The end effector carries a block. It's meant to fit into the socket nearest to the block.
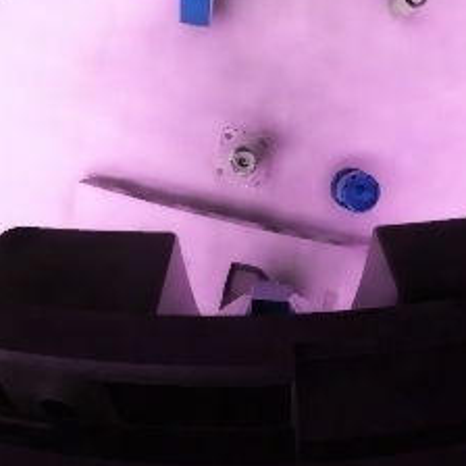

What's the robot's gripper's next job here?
Swing the block's tail end 4 degrees to the right, pivoting on its leading end. Twist it 9 degrees clockwise, as seen from its tail end. Shift the block 7 mm to the left and 3 mm toward the viewer. Then push it straight in.
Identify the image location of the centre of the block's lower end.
[268, 303]
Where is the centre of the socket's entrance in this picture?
[244, 297]
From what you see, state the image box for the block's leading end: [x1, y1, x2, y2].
[254, 279, 281, 326]
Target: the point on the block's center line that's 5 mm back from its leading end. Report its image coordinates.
[268, 308]
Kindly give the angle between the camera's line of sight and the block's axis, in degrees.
20 degrees
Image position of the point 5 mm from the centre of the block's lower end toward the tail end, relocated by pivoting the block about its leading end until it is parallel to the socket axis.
[269, 308]
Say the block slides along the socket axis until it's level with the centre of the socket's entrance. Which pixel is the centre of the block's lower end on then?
[267, 302]
